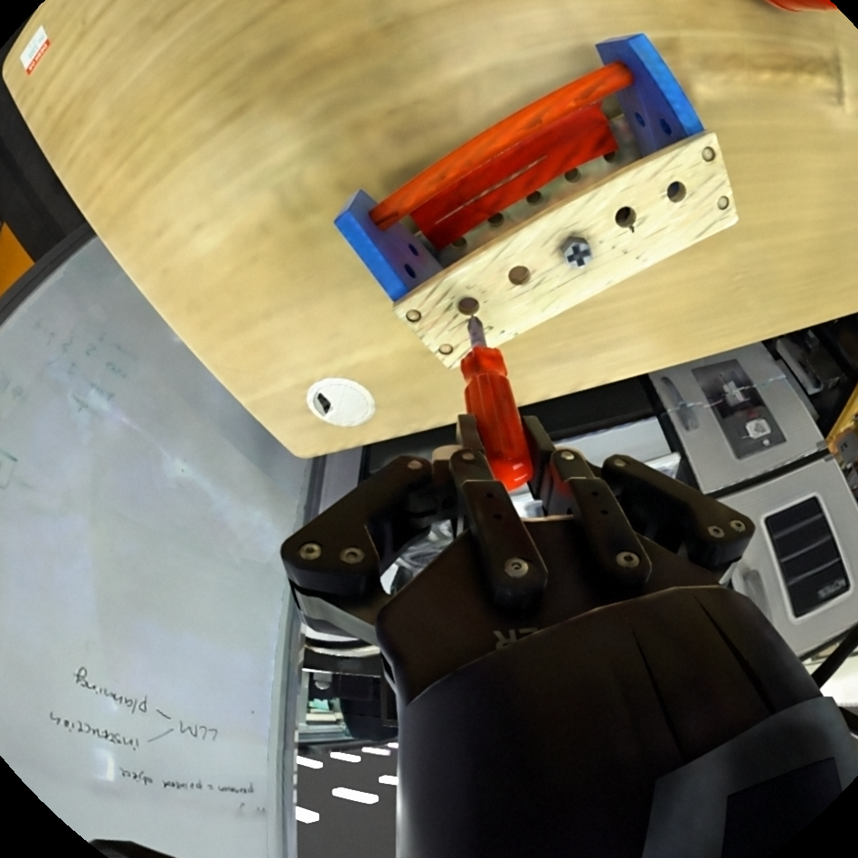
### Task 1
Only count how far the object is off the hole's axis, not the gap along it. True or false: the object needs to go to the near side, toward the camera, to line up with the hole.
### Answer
True
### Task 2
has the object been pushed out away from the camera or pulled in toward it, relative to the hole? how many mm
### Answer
pushed out away from the camera, 3.2 mm
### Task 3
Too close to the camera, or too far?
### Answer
Too far.
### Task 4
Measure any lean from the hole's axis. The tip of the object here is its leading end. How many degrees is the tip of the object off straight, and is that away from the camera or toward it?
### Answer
7°, away from the camera
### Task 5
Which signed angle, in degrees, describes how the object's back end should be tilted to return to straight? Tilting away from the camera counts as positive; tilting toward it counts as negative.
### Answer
+7°
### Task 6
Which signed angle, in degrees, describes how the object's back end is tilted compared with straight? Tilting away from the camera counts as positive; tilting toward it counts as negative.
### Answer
-7°
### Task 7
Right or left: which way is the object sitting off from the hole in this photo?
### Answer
right
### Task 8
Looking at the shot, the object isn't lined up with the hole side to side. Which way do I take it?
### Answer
Left
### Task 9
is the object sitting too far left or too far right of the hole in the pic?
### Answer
too far right
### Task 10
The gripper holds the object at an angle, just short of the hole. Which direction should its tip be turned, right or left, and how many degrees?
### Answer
Right, 2 degrees
